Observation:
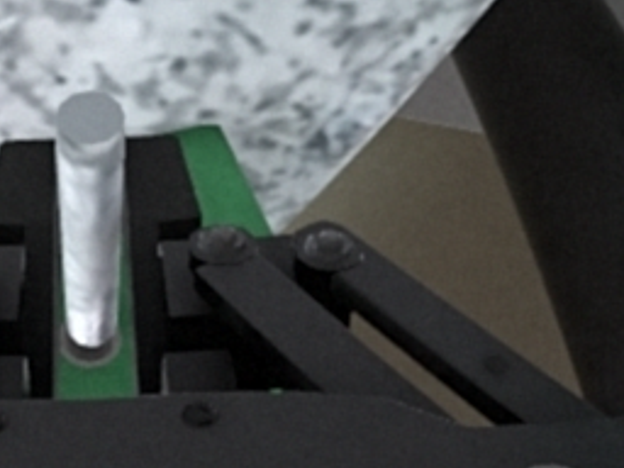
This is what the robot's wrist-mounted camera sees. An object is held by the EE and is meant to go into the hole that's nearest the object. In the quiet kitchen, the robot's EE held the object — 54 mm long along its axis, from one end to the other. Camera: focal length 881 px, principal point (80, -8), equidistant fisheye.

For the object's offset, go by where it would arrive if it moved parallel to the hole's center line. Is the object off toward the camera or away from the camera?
toward the camera

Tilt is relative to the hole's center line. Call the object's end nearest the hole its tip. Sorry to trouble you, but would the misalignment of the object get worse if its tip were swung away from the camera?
Yes

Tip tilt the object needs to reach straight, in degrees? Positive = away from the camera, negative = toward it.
-5°
